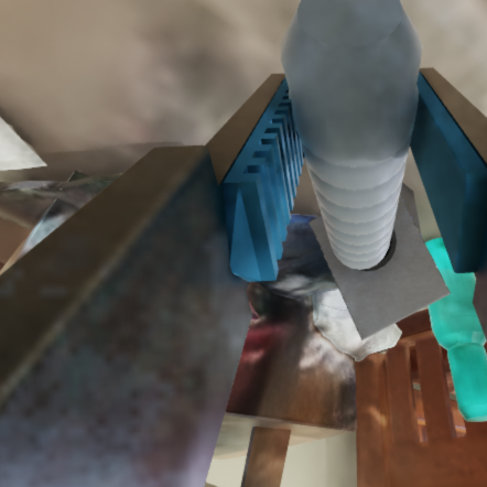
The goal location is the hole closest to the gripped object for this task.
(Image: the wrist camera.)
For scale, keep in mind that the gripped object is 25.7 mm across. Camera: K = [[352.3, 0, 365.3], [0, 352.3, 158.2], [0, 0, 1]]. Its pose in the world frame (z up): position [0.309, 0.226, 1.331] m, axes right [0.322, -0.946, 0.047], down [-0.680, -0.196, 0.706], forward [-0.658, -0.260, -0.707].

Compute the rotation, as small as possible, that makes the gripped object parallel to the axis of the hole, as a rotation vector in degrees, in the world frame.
[5, -16, 2]

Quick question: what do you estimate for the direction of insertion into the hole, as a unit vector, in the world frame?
[-0.79, -0.31, -0.53]

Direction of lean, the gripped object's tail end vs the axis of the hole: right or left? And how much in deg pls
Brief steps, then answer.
Leading end at [360, 240]
50 mm back along its center line: [358, 195]
If it were straight, that would be at [355, 242]
The difference has a component of 2.1 px right
At about 3.18 px/mm, that's 2.1 / 3.18 = 0.7 mm
Its tail end leans asin(0.7 / 50) = 1° that way, so its leading end points left
So: right, 1°

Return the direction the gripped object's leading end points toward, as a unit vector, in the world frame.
[-0.91, -0.32, -0.26]

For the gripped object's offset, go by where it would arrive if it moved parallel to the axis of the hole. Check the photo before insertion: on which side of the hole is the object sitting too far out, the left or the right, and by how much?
The left, 2.8 mm

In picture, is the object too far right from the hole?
No

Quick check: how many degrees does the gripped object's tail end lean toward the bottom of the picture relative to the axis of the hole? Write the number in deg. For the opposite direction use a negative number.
-17

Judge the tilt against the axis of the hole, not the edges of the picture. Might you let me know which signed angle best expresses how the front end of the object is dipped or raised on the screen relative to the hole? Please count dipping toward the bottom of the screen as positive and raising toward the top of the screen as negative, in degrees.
+17°

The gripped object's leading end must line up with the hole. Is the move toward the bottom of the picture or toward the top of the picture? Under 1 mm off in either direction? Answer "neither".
neither
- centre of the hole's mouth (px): [366, 240]
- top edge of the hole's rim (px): [366, 210]
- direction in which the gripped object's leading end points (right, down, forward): [0.00, 0.50, 0.87]
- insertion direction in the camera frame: [0.02, 0.22, 0.98]
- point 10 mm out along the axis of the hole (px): [366, 240]

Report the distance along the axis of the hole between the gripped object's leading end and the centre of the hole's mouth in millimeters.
Can't tell exactly when looking along the axis: probably 0 to 18 mm. A side view would settle it.
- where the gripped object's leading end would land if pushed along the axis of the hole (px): [360, 240]
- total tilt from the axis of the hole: 17°
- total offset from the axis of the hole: 2.8 mm
